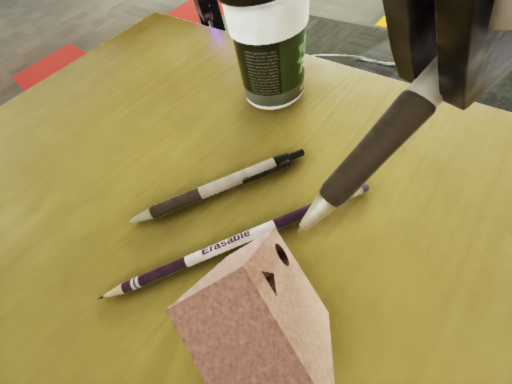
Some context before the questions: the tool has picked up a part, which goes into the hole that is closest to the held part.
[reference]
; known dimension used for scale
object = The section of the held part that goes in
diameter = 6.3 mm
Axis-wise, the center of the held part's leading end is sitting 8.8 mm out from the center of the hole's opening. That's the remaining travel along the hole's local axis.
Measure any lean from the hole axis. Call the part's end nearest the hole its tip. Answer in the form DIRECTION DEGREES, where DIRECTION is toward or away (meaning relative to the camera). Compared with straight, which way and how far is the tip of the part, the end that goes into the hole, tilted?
away 19
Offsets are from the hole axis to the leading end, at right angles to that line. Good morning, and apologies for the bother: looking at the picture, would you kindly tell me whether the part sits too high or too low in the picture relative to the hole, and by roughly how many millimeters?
Too high, by 4.2 mm
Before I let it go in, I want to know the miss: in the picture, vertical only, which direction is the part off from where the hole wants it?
Up
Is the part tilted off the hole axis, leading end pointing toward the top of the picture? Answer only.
No
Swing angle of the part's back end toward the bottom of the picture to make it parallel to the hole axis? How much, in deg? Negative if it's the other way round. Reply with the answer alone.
15
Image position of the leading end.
x=298, y=232
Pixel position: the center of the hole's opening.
x=282, y=254
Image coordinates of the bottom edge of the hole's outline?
x=288, y=266
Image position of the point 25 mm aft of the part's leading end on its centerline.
x=341, y=184
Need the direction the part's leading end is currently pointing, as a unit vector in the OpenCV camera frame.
[-0.50, 0.73, 0.46]
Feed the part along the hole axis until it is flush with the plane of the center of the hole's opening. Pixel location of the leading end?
x=279, y=243
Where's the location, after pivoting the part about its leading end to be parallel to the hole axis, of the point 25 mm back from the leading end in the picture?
x=356, y=198
